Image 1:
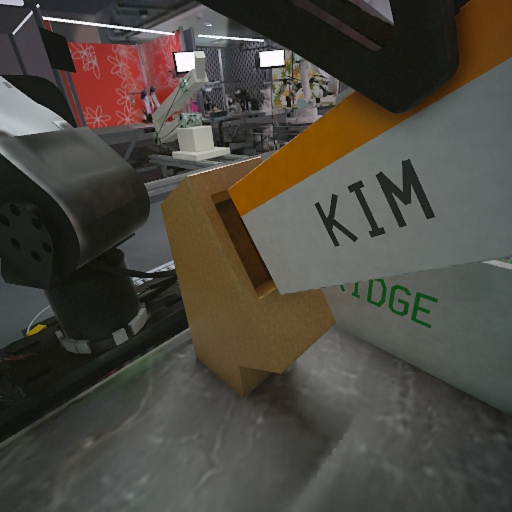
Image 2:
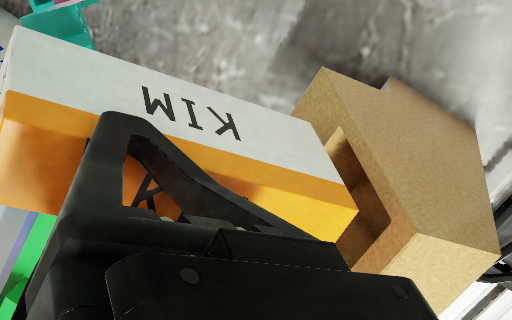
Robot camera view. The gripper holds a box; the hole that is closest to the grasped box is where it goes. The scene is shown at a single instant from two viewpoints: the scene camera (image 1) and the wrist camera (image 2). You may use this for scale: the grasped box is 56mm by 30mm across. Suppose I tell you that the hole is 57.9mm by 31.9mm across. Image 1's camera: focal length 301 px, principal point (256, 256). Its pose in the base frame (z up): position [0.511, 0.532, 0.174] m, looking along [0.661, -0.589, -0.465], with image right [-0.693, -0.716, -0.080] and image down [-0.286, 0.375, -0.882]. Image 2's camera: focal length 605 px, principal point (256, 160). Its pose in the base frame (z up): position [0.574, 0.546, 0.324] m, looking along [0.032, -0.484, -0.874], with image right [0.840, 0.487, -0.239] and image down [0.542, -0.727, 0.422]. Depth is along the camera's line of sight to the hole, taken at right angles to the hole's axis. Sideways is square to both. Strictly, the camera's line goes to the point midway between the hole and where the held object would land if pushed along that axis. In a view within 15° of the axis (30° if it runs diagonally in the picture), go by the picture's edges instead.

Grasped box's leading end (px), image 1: (274, 232)
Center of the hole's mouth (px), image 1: (257, 237)
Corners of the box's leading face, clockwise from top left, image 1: (226, 190), (268, 173), (315, 268), (280, 295)
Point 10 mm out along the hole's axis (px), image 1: (268, 232)
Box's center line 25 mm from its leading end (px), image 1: (309, 216)
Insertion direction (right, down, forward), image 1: [-0.56, 0.20, 0.81]
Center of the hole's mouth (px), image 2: (341, 197)
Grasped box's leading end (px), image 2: (313, 191)
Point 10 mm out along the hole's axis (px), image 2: (321, 191)
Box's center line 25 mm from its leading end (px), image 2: (260, 176)
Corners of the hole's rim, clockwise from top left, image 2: (339, 125), (392, 221), (342, 278), (300, 178)
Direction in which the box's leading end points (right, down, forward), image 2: [0.85, 0.24, 0.46]
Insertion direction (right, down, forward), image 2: [0.85, 0.25, 0.47]
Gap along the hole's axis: 12.3 mm
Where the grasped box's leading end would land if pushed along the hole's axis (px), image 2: (338, 197)
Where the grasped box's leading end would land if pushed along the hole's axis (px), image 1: (260, 238)
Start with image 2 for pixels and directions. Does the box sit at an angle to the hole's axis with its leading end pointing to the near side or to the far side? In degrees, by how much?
0°
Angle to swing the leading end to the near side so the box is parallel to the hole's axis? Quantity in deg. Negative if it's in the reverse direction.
0
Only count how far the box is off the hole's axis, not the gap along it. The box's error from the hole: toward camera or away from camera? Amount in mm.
Away from camera, 1.8 mm.
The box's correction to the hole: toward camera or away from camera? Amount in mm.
Toward camera, 1.8 mm.
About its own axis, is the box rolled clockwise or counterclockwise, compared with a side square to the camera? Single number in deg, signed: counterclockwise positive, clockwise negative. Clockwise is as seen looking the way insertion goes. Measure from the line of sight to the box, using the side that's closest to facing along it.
-32
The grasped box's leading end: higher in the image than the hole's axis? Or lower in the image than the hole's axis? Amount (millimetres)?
0.5 mm lower
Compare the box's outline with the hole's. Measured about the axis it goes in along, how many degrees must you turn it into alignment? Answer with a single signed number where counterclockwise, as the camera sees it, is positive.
-2 degrees
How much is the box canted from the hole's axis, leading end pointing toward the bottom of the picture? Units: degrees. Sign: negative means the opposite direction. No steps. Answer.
-1
